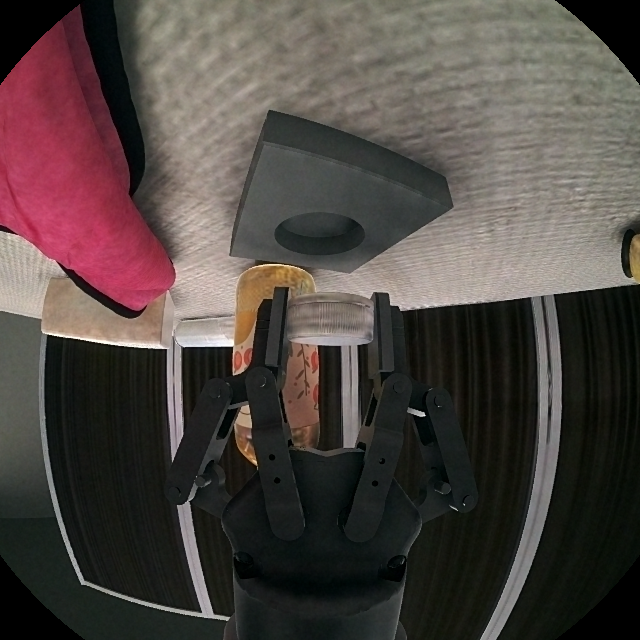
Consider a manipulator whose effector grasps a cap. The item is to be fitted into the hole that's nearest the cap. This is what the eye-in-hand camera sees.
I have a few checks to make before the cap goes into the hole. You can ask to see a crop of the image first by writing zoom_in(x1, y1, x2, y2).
zoom_in(230, 150, 440, 360)
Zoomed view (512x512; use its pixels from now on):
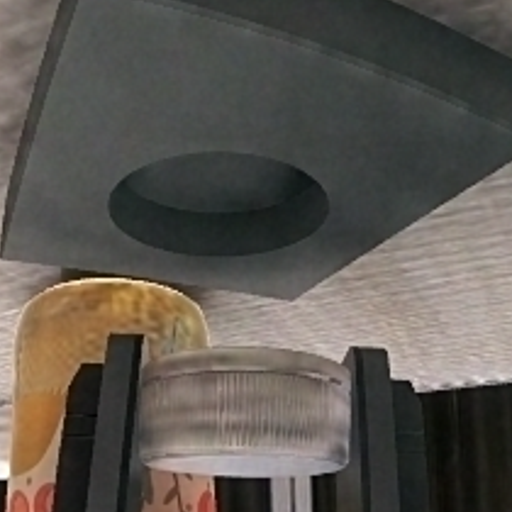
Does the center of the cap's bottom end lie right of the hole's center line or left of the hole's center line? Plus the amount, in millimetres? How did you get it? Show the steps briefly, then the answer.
Leading end at (245, 375), hole at (218, 211)
Gap along the axis ≈ 27.8 mm
Pushed straight in, it lands at (244, 243)
Its miss has a component of 25.4 px right
Scale that way ≈ 5.14 px/mm
Offset = 25.4 / 5.14 = 4.9 mm
Final answer: right, 4.9 mm
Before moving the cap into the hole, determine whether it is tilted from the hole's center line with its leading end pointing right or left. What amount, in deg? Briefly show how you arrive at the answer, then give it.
Leading end at (245, 375)
10 mm back along its center line: (244, 426)
If it were straight, that would be at (245, 426)
The difference has a component of 1.2 px left
At about 5.29 px/mm, that's 1.2 / 5.29 = 0.2 mm
Its rear end leans asin(0.2 / 10) = 1° that way, so its leading end points right
Final answer: right, 1°
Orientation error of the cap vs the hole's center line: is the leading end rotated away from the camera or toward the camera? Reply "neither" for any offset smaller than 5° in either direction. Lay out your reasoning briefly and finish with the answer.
If it were straight, the cap would be seen about 76° from end-on
It's seen about 76° from end-on
Its rear end leans 76 - 76 = 0°
Final answer: neither
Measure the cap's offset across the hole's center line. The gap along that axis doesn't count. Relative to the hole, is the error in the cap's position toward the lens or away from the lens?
Away from the lens
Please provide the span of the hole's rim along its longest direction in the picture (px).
221 px
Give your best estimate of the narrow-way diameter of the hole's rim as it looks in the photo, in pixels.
105 px
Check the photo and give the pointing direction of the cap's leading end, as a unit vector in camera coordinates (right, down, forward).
[0.02, -0.98, 0.18]
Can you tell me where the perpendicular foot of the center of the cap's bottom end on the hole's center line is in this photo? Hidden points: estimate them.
(218, 355)
